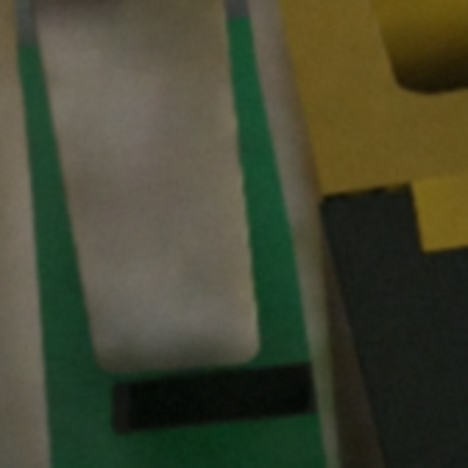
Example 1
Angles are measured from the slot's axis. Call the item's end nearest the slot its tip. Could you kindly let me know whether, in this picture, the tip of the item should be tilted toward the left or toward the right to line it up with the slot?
The tip should be tilted toward the right.

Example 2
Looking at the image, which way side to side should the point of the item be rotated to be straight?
Right

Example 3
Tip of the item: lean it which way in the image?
Right

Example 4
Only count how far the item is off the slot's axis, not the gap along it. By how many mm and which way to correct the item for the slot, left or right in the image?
2.4 mm right

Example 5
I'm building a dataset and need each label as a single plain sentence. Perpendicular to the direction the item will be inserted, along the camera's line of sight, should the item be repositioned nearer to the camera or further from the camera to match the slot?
It should be repositioned nearer to the camera.
